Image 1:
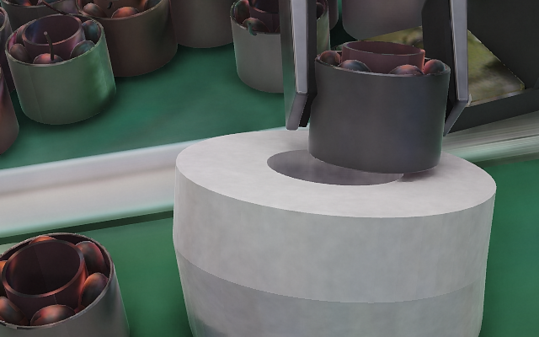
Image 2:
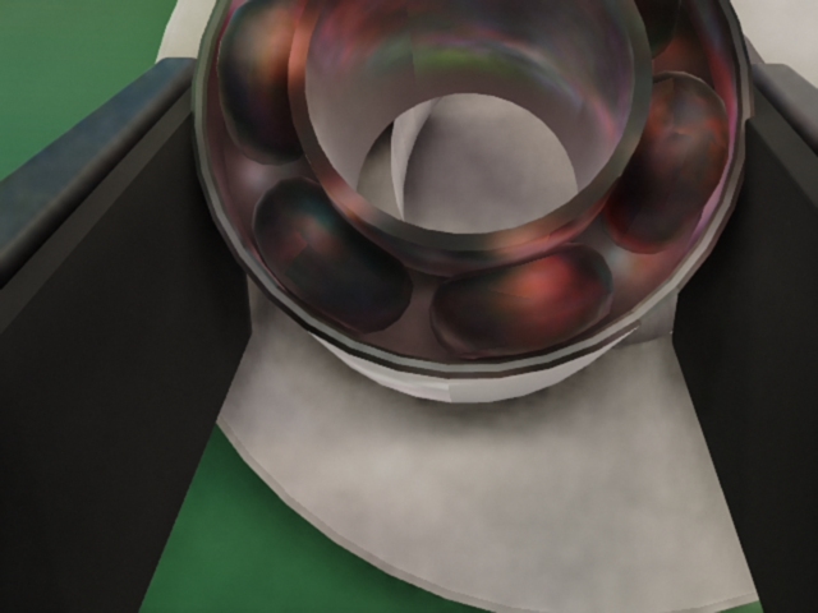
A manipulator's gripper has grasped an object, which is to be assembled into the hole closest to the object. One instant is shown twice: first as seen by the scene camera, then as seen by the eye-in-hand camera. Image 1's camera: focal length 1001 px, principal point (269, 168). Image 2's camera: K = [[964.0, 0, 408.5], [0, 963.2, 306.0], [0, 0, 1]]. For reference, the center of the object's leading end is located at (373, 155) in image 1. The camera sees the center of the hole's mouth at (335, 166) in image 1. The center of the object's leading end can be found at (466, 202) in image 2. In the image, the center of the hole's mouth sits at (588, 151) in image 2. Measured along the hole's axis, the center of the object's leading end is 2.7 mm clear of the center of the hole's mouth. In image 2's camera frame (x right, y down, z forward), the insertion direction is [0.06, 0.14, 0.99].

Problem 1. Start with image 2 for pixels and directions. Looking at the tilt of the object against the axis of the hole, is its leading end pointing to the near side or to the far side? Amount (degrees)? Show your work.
Leading end at (466, 202)
30 mm back along its center line: (467, 106)
If it were straight, that would be at (466, 113)
The difference has a component of 7.1 px to the far side
At about 11.79 px/mm, that's 7.1 / 11.79 = 0.6 mm
Its tail end leans asin(0.6 / 30) = 1° that way, so its leading end points to the near side
=> 1° to the near side
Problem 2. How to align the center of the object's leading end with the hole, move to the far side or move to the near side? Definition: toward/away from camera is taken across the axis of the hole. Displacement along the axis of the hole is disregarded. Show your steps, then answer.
Image 2: leading end at (466, 202), hole at (588, 151)
Image 1: leading end at (373, 155), hole at (335, 166)
Let g be the gap along the axis, d the offset away from image 2's camera, and s the offset to the right in image 2
s ≈ -12.2 mm
In image 2 it looks -10.2 mm out along the axis: 0.31 g + 0.94 d + 0.16 s = -10.2
In image 1 it looks 4.9 mm out along the axis: 0.97 g - 0.25 d + 0.01 s = 4.9
Solving: g = 2.7 mm, d = -9.7 mm
=> Far side
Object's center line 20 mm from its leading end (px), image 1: (378, 97)
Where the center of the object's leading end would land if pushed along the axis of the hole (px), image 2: (466, 208)
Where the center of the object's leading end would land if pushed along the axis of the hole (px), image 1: (372, 162)
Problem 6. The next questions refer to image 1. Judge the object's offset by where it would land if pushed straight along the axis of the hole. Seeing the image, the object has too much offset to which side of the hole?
The right
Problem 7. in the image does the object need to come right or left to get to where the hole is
left
